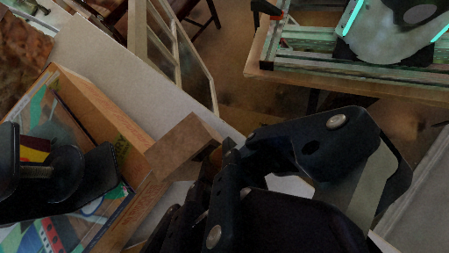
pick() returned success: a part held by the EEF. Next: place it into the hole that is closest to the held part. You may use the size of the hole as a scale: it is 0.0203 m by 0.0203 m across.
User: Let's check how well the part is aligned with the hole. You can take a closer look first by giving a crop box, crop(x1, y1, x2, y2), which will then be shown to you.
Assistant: crop(170, 100, 270, 200)
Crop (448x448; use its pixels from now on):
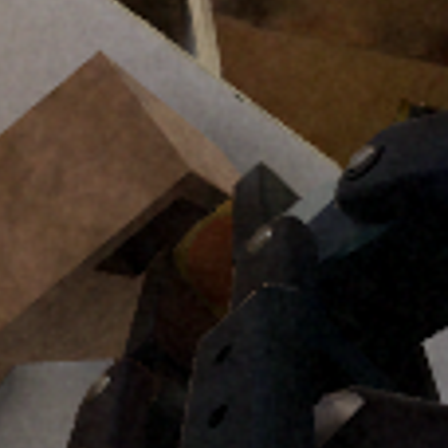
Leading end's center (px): (211, 223)
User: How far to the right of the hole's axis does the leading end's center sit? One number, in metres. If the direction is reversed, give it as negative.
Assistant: +0.0102
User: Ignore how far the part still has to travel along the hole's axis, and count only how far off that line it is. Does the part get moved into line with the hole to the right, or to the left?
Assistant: left
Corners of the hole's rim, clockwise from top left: (91, 269), (179, 195), (214, 213), (136, 278)
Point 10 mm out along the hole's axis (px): (186, 282)
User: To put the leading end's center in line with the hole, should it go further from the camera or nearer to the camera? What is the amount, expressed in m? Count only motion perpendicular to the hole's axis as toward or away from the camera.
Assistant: Hard to tell from this view: somewhere between 0.0130 m nearer and 0.0030 m nearer. A closer look or another angle would help.
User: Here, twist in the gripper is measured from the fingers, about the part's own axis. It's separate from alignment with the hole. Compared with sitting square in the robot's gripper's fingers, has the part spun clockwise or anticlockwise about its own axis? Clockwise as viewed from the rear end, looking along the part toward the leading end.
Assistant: Clockwise
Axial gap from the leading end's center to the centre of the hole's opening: 0.0017 m
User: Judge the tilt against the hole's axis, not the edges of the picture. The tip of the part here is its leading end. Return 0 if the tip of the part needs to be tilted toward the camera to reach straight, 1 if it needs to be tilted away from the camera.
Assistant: 1
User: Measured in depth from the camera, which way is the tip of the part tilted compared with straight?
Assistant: Toward the camera
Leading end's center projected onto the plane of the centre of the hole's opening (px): (206, 216)
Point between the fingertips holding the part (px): (244, 249)
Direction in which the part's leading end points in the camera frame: [-0.62, -0.74, 0.26]
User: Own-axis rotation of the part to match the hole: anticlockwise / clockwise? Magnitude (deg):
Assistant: Anticlockwise, 1°
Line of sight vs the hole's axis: 71°
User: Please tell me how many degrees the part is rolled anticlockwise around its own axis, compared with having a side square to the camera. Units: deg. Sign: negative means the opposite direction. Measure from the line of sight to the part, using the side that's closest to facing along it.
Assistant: +8
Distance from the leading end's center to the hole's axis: 0.0123 m
